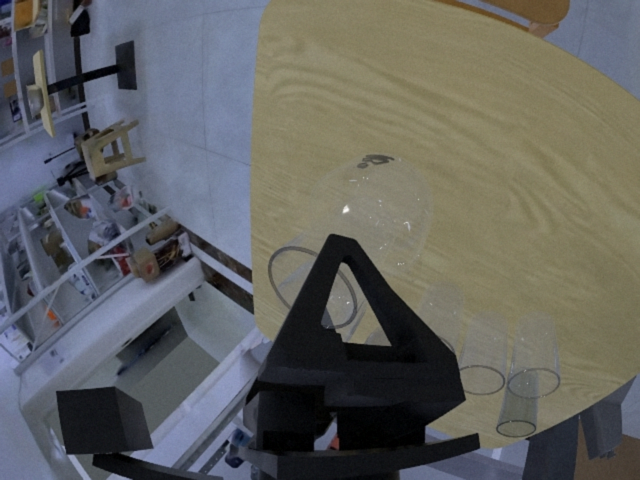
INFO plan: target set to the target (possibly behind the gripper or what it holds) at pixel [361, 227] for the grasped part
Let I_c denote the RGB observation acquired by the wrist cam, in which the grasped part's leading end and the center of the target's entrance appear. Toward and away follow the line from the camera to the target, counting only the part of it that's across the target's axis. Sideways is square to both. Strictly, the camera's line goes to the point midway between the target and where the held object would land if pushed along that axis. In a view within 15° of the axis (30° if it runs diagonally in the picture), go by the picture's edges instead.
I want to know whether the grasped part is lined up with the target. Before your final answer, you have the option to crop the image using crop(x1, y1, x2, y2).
crop(250, 80, 480, 310)
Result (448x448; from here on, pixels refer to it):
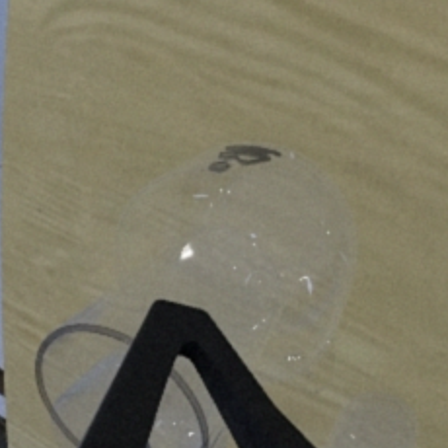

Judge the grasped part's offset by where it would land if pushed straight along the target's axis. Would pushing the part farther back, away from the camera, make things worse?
No

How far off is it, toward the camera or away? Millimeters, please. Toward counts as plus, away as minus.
+6.9 mm

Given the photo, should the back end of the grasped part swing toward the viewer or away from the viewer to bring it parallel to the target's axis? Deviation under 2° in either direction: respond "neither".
neither

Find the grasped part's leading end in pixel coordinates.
(225, 280)

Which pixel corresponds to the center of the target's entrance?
(218, 287)

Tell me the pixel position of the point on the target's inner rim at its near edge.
(286, 204)

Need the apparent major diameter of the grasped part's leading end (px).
127 px

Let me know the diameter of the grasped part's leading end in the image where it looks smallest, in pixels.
103 px

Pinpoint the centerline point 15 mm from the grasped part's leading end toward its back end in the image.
(209, 300)

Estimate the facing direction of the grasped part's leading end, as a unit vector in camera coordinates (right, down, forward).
[0.50, -0.50, 0.71]

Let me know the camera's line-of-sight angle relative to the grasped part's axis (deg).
36°

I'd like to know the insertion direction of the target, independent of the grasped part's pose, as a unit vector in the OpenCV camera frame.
[0.51, -0.50, 0.70]

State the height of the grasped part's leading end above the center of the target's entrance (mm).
2.5 mm

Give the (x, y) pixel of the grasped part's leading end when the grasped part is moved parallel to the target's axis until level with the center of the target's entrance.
(228, 277)

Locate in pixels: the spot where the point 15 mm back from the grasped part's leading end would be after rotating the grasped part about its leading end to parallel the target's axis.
(209, 300)
